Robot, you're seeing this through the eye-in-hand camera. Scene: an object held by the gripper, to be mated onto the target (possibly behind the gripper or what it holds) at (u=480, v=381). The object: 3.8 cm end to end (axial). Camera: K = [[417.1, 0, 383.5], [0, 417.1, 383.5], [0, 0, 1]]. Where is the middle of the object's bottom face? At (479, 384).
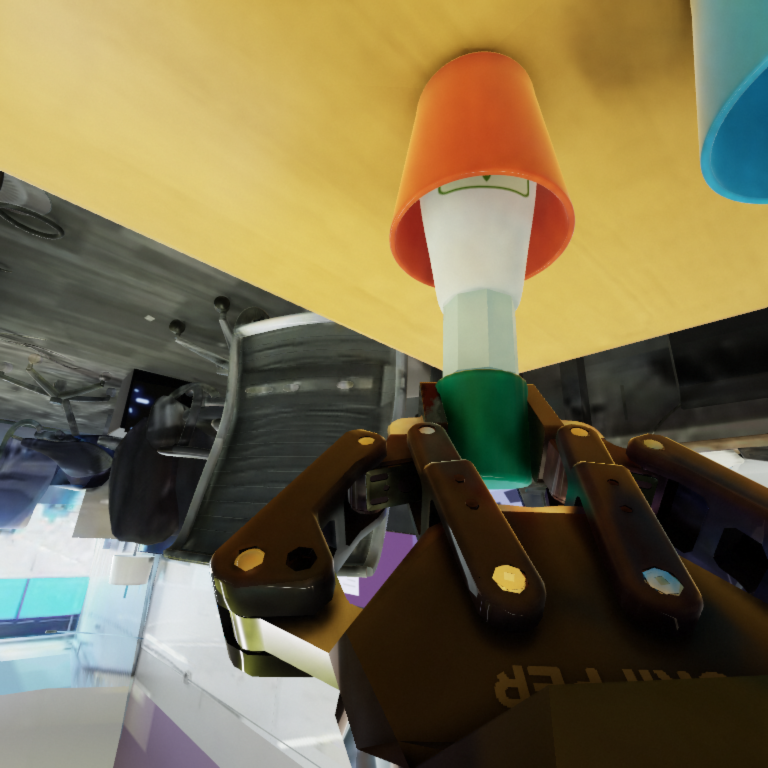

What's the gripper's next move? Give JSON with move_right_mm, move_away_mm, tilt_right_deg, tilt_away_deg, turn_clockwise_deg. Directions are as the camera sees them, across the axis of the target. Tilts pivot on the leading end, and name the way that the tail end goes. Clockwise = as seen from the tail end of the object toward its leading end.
{"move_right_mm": 0.4, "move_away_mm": -0.5, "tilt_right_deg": 0, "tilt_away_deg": -1, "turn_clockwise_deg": 0}
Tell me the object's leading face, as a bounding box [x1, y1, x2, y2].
[435, 367, 526, 397]
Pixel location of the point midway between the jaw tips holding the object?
(473, 404)
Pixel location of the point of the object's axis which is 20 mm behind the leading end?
(481, 434)
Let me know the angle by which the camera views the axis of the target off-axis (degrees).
69
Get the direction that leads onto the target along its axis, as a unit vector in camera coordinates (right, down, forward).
[0.05, -0.94, 0.35]
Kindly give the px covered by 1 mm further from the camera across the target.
0.9
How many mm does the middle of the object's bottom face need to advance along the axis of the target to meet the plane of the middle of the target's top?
0.8 mm
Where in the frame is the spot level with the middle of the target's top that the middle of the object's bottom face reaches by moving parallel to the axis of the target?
(479, 382)
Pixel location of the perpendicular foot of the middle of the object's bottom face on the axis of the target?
(480, 383)
